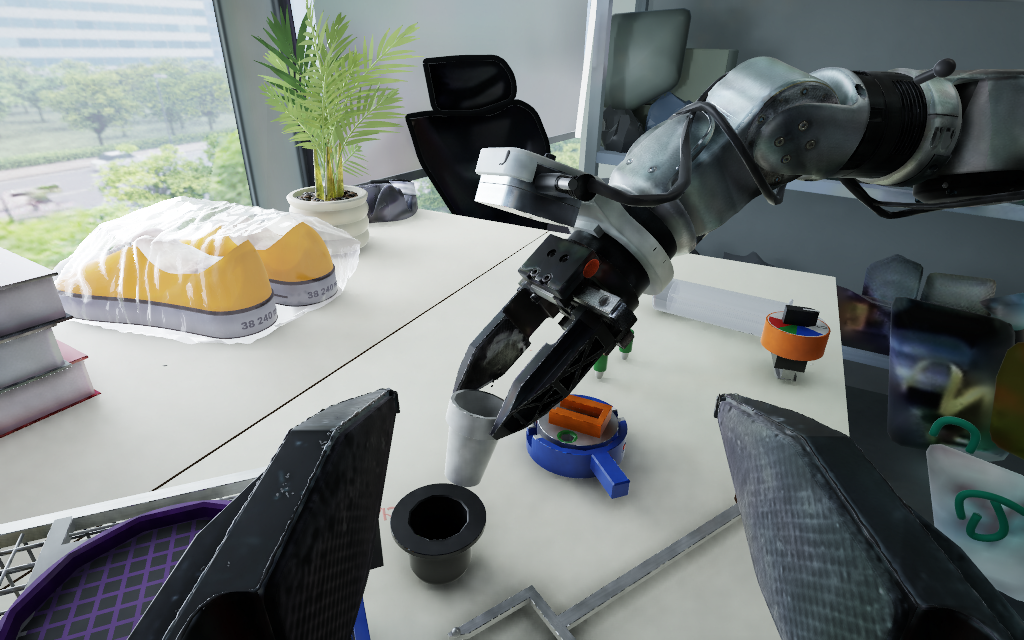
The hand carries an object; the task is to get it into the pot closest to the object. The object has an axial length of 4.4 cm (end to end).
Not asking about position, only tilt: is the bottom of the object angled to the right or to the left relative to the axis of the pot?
Left
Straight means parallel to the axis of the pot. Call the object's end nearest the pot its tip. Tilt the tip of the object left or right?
Right
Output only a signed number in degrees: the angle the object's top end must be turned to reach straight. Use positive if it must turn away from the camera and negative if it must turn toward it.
-8
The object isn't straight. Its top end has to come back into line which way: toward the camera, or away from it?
toward
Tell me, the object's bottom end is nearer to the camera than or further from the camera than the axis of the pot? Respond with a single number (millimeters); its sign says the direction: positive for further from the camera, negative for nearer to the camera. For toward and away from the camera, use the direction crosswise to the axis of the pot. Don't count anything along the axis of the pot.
14
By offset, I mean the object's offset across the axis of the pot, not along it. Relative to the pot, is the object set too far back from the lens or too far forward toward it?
Too far back from the lens, 14 mm.
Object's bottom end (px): [462, 476]
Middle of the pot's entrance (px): [438, 516]
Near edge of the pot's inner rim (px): [438, 539]
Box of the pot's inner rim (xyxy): [409, 495, 467, 539]
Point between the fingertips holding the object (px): [476, 421]
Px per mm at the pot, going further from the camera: 1.4
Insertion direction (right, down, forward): [-0.02, 0.90, 0.44]
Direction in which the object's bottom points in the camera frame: [-0.25, 0.93, 0.27]
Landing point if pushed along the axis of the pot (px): [463, 494]
